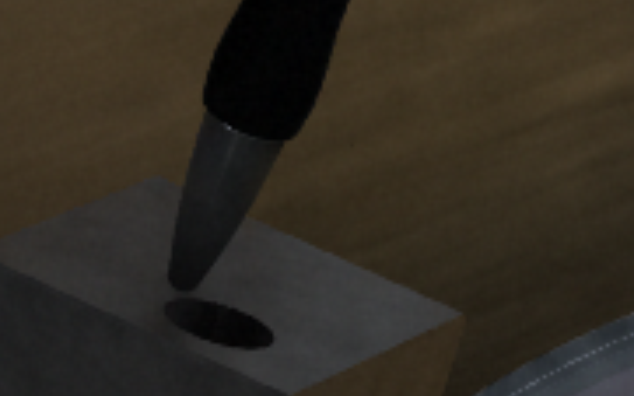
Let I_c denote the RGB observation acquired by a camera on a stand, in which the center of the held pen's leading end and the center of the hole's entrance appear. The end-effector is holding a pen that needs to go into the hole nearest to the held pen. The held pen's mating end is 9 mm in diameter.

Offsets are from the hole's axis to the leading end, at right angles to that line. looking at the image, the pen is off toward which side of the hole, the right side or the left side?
the left side
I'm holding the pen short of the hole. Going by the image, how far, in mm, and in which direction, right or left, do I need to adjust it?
4.3 mm, right
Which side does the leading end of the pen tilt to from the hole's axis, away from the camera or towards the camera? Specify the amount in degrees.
2° away
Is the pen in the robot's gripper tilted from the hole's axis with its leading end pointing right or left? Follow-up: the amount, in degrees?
5° left
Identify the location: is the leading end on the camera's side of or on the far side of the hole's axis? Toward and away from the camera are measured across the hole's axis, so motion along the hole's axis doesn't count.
Far side
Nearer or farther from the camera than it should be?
farther
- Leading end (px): (180, 286)
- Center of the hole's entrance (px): (219, 323)
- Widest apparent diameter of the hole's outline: 116 px
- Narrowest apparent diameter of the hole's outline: 39 px
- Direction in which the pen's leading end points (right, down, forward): [-0.37, 0.87, 0.31]
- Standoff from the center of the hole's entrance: 0.7 mm
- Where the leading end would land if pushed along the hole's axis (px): (178, 293)
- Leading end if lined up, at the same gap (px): (221, 316)
